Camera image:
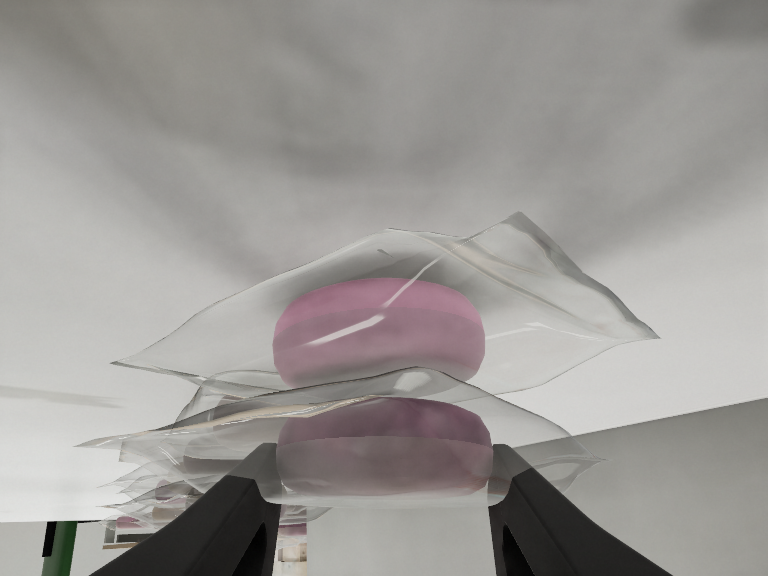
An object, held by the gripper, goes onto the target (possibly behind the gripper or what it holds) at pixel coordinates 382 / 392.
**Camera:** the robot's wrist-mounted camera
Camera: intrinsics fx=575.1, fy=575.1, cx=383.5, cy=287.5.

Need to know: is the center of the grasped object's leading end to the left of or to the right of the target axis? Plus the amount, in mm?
1 mm right

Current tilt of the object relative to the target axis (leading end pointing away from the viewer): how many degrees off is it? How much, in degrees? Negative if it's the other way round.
0

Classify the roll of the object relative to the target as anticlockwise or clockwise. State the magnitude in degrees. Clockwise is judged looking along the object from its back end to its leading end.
2° clockwise

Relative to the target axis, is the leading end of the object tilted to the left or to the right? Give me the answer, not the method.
right

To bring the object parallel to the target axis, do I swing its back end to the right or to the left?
right

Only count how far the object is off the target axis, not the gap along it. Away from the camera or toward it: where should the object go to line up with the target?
Toward it

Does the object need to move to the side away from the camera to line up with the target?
No

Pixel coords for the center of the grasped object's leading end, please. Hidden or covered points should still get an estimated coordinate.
x=385, y=406

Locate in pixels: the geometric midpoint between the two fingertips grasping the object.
x=384, y=468

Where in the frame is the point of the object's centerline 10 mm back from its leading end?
x=385, y=457

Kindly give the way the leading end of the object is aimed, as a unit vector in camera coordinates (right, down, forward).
[0.00, -0.92, 0.40]

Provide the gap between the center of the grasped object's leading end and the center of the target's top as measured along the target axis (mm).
1

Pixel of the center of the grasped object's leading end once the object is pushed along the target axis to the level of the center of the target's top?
x=385, y=400
